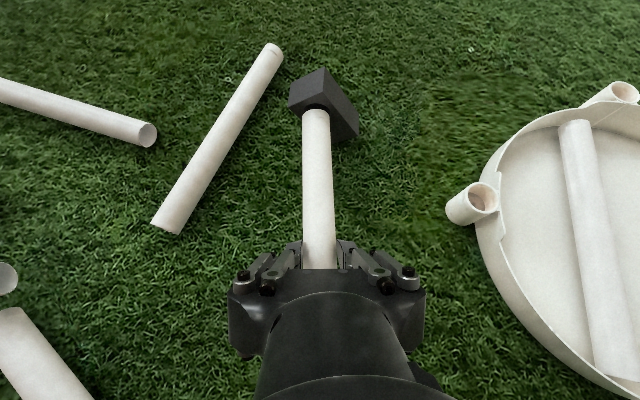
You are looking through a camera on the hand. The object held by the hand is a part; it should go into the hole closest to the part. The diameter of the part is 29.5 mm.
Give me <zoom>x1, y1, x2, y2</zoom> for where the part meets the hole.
<zoom>250, 80, 380, 210</zoom>
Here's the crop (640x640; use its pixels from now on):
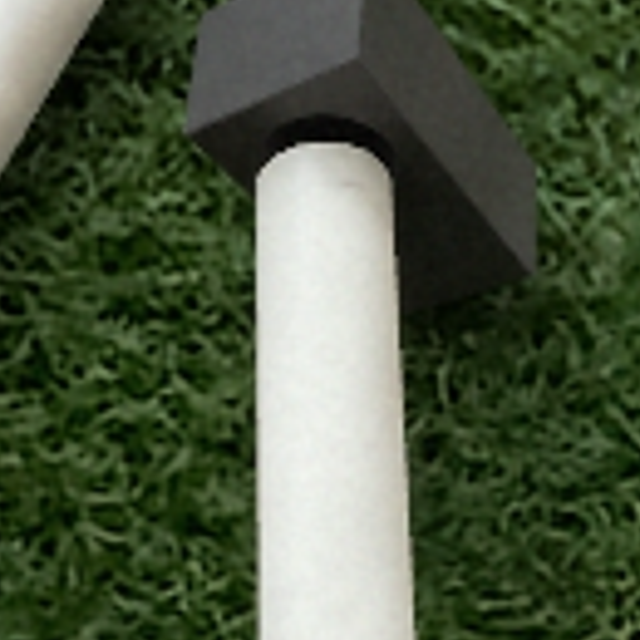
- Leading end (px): [323, 187]
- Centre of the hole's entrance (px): [328, 163]
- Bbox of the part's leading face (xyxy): [257, 140, 390, 229]
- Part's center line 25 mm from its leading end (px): [326, 282]
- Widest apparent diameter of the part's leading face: 134 px
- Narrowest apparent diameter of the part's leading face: 88 px
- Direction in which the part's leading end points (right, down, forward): [-0.03, -0.93, 0.36]
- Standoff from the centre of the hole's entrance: 4.2 mm
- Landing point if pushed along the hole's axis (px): [325, 171]
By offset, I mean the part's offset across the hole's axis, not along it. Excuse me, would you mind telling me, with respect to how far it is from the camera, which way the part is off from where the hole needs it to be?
Too far from the camera
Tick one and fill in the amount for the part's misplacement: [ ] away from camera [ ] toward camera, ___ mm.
Away from camera, 2.7 mm
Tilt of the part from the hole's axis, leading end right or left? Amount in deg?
5.7 degrees left
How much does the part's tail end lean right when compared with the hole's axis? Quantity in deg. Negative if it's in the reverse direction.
+5.7
